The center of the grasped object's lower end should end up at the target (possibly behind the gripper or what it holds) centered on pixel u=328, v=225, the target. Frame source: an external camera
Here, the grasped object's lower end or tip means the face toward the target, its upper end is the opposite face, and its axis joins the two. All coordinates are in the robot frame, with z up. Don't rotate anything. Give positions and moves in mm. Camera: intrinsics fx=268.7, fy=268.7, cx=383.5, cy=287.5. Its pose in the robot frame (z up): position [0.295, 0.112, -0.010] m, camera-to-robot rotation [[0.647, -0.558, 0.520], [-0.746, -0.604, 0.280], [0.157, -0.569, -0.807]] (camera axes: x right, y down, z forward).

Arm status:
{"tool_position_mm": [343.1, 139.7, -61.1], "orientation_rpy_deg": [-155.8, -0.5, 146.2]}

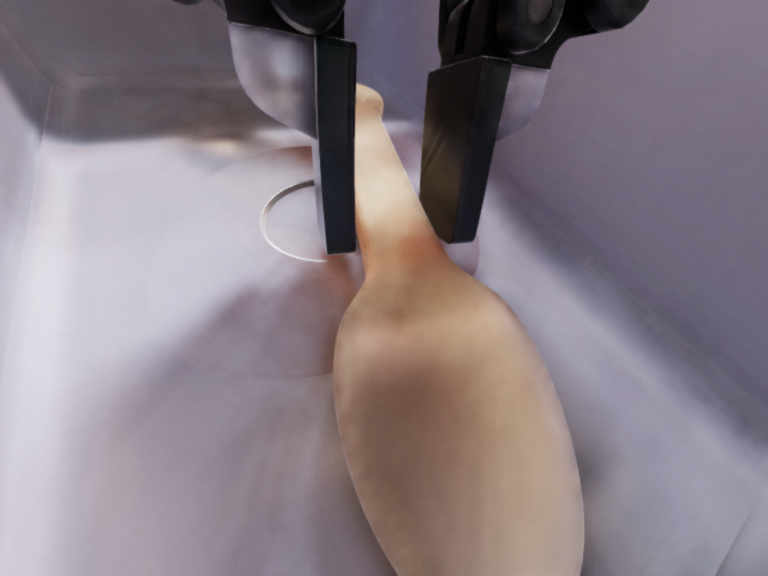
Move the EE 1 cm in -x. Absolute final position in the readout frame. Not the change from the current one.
[333.1, 139.7, -61.1]

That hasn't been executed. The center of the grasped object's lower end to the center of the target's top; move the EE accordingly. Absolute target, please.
[330.8, 153.7, -63.4]
